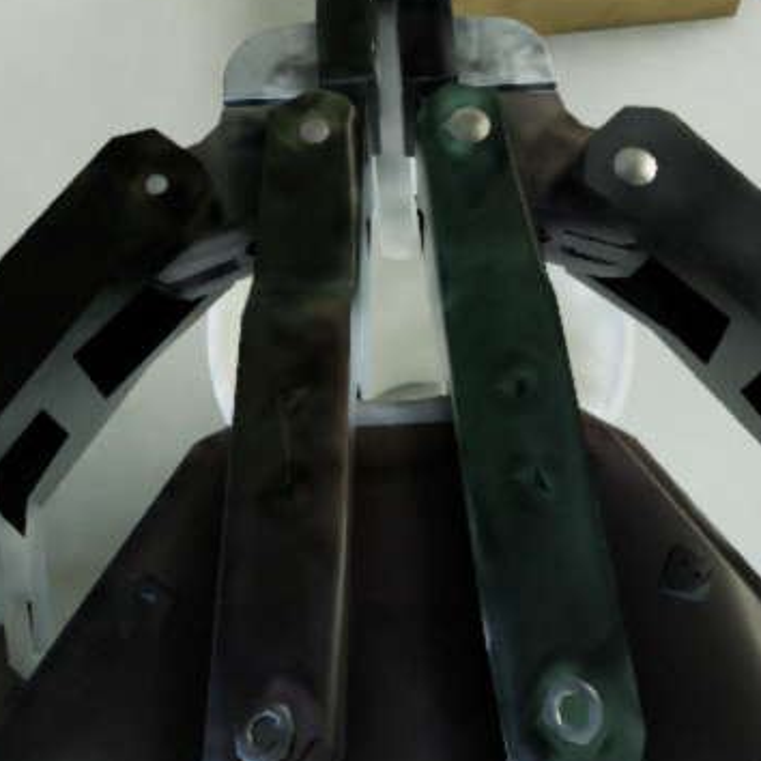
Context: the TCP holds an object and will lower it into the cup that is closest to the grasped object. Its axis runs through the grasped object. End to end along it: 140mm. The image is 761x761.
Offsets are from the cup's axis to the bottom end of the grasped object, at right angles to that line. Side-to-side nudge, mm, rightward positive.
4.0 mm
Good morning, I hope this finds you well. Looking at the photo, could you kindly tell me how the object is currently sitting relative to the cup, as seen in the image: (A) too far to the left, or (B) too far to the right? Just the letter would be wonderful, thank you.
A
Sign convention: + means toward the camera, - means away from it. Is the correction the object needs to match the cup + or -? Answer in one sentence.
The correction is +.
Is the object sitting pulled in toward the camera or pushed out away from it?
Pushed out away from the camera, 10.5 mm.
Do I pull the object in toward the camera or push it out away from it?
Pull it in toward the camera, 10.5 mm.
